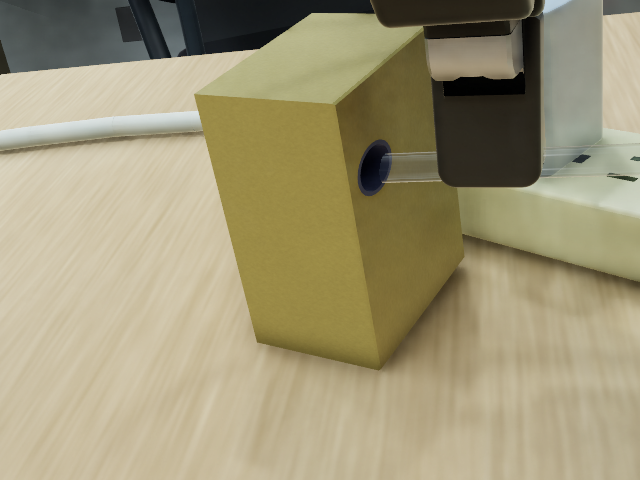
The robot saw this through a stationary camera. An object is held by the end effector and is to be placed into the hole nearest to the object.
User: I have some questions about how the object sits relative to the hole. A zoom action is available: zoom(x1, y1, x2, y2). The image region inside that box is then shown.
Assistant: zoom(330, 120, 440, 230)
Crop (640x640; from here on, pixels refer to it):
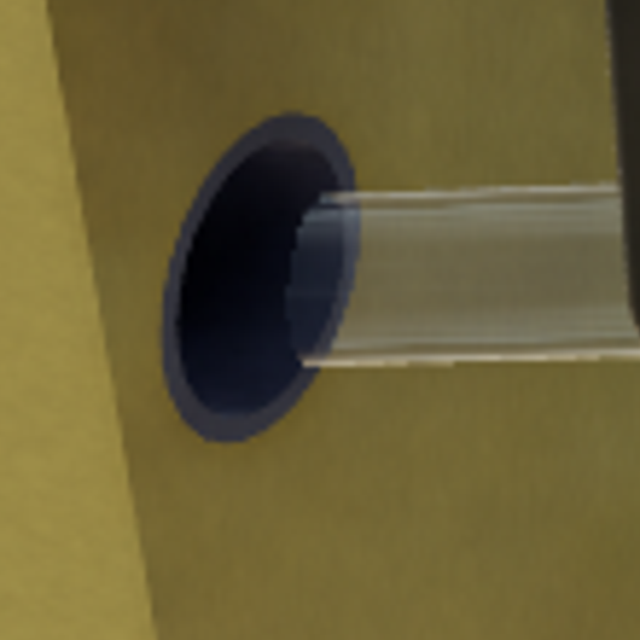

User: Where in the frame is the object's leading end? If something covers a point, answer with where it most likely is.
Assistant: (318, 280)

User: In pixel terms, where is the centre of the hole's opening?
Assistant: (263, 277)

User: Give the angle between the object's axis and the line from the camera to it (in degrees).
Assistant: 74.2°

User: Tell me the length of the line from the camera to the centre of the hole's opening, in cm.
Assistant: 22.0 cm

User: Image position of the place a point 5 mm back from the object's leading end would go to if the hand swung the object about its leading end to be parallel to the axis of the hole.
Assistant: (431, 292)

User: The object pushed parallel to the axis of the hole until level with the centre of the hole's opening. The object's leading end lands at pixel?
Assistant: (264, 274)

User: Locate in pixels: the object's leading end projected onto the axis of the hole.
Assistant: (316, 283)

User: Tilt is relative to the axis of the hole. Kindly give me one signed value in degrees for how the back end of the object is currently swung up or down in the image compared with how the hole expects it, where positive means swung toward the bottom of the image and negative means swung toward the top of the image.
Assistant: -7.8°

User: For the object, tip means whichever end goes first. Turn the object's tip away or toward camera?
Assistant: away

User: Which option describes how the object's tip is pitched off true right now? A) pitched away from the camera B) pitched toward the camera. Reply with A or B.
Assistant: B
